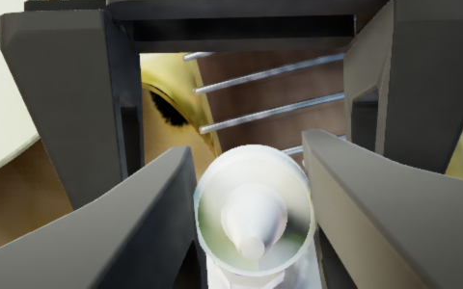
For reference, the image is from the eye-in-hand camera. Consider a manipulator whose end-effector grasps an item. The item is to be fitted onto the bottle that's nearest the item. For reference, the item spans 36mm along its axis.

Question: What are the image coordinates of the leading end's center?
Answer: [254, 203]
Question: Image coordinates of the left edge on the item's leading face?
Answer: [196, 203]
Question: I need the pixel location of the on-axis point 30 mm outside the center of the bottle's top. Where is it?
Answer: [254, 192]
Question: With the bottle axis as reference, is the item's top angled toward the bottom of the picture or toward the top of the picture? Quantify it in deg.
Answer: 23° down
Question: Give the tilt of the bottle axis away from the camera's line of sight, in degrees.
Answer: 13
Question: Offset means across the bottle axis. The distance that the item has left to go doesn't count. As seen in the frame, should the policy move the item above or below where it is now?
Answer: Below
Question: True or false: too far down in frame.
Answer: False
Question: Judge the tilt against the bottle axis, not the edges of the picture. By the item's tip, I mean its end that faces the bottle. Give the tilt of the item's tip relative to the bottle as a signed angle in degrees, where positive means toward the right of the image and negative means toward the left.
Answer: +2°
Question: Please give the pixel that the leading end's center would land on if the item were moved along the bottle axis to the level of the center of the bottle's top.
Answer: [252, 233]
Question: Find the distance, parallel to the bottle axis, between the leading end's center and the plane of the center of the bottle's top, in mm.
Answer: Can't tell exactly when looking along the axis: about 14 to 29 mm. A side view would help.
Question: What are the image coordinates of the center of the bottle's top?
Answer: [251, 248]
